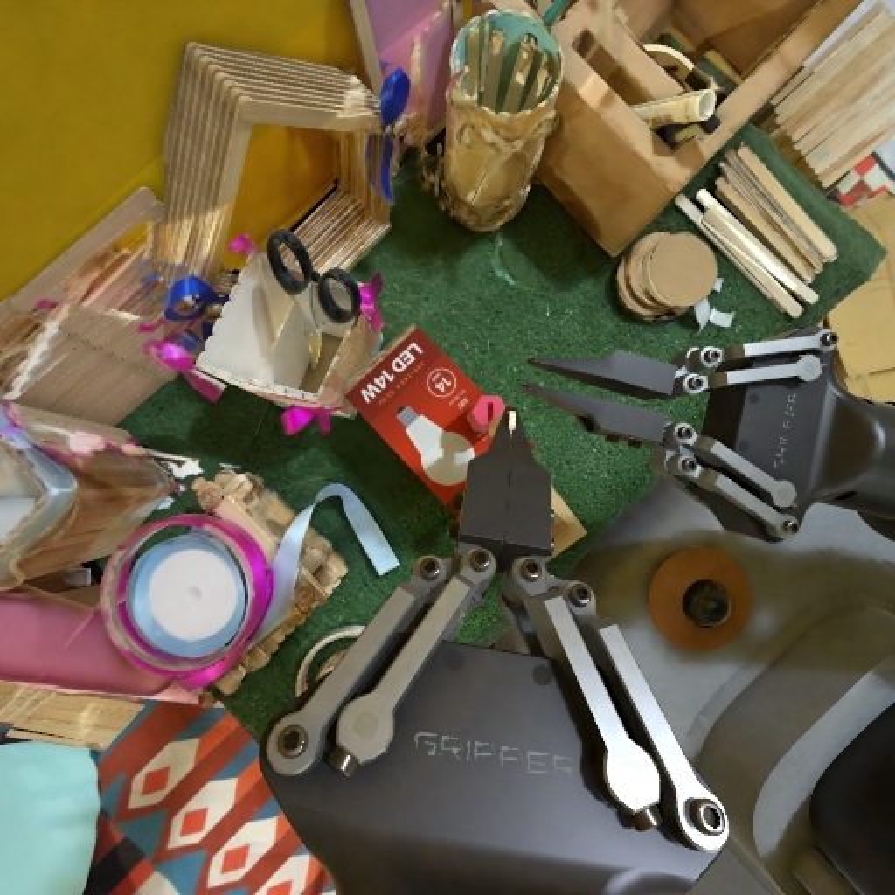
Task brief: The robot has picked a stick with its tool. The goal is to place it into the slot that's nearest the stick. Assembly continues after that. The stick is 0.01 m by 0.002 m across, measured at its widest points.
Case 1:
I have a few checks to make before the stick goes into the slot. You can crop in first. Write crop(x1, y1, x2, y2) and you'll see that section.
crop(390, 340, 570, 520)
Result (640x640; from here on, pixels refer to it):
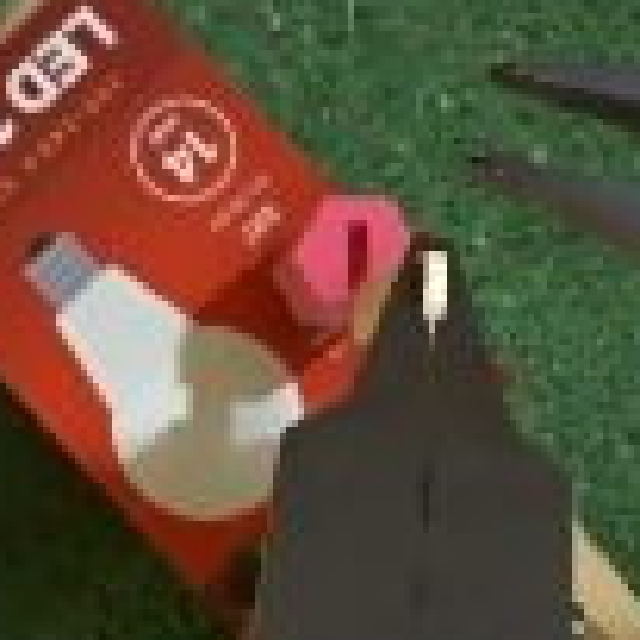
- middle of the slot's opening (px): (357, 254)
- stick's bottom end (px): (360, 312)
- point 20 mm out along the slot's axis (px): (375, 243)
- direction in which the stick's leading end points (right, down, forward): [0.04, -0.04, 1.00]
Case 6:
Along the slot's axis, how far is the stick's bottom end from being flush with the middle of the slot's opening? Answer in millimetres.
Hard to tell when looking along the axis: roughly 0 to 7 mm. A look from the side would help.
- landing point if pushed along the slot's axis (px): (359, 312)
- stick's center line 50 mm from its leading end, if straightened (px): (412, 292)
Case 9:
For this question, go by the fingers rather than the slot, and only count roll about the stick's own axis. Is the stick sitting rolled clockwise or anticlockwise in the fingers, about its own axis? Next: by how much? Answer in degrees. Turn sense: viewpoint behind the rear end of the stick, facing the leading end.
anticlockwise, 3 degrees
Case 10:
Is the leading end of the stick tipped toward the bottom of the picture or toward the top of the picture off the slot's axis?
up
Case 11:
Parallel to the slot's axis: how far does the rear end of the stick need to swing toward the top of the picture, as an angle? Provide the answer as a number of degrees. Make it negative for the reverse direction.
3
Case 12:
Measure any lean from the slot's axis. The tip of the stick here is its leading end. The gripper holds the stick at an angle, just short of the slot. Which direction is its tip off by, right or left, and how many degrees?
Right, 5 degrees
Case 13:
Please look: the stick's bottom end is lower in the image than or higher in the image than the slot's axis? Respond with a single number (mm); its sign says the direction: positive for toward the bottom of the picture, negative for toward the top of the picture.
9.9
